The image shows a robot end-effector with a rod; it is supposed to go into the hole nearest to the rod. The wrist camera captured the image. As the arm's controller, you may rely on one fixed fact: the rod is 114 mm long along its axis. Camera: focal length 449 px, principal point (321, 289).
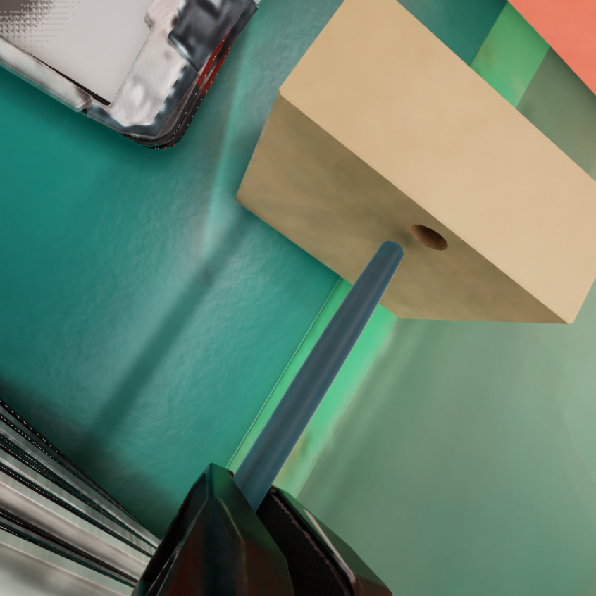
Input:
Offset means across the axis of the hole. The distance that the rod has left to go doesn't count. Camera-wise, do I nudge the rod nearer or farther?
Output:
nearer
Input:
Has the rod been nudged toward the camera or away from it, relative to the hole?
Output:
Away from it
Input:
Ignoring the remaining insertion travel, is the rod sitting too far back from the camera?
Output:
Yes.
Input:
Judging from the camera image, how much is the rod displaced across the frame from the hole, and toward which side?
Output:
5 mm toward the left
